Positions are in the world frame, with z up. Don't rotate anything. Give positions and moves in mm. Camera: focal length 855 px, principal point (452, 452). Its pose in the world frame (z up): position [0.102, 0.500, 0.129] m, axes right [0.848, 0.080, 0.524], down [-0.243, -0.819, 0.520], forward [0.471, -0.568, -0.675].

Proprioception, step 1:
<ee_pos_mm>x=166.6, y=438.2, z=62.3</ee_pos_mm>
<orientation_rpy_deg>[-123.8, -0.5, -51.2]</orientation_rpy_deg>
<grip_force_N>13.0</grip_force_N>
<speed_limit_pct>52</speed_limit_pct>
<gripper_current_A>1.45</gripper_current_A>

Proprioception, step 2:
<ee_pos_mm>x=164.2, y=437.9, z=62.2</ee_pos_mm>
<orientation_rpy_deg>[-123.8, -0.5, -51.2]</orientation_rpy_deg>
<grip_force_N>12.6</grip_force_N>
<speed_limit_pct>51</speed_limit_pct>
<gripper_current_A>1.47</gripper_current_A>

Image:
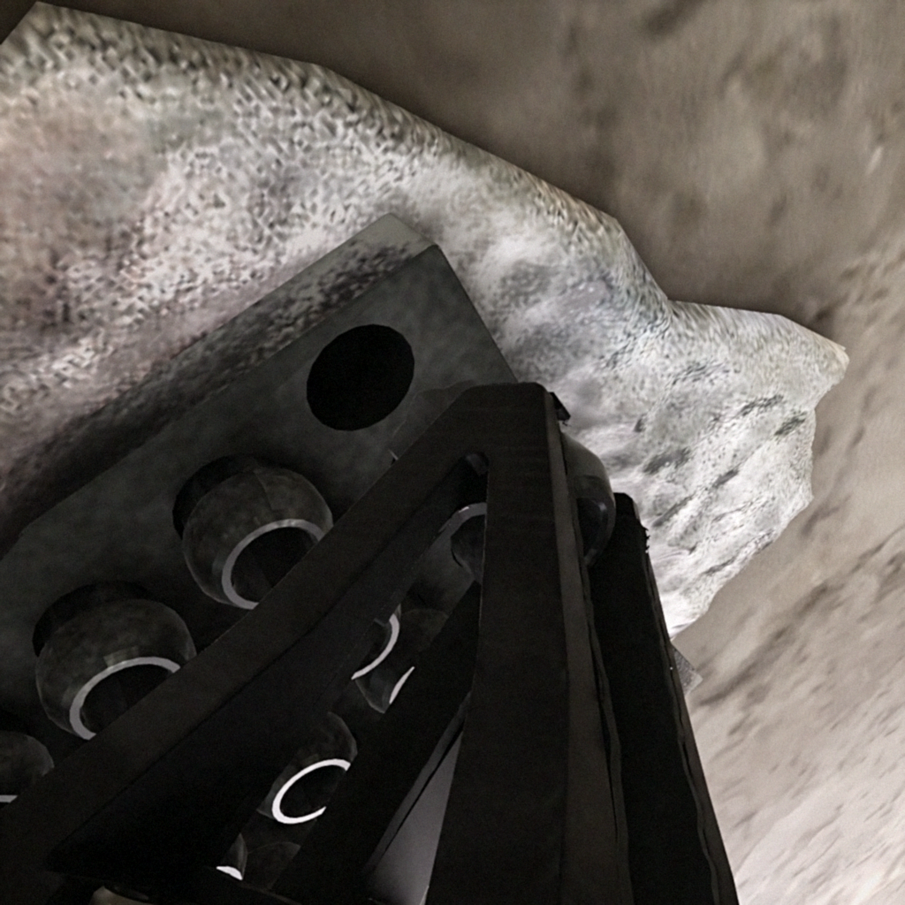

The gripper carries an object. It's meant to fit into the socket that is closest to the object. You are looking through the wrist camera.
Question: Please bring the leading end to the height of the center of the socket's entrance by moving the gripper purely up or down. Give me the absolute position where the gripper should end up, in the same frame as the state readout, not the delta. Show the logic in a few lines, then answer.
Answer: Now at x=164.2, y=437.9, z=62.2
Move by x=0.0, y=0.0, z=-17.6
x: 164.2 + 0.0 = 164.2
y: 437.9 + 0.0 = 437.9
z: 62.2 - 17.6 = 44.6
So: x=164.2, y=437.9, z=44.6
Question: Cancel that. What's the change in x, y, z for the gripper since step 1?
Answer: x=-2.4, y=-0.3, z=-0.1
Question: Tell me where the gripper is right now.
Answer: x=164.2, y=437.9, z=62.2
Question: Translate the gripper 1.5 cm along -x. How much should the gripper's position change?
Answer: x=-15.0, y=0.0, z=0.0
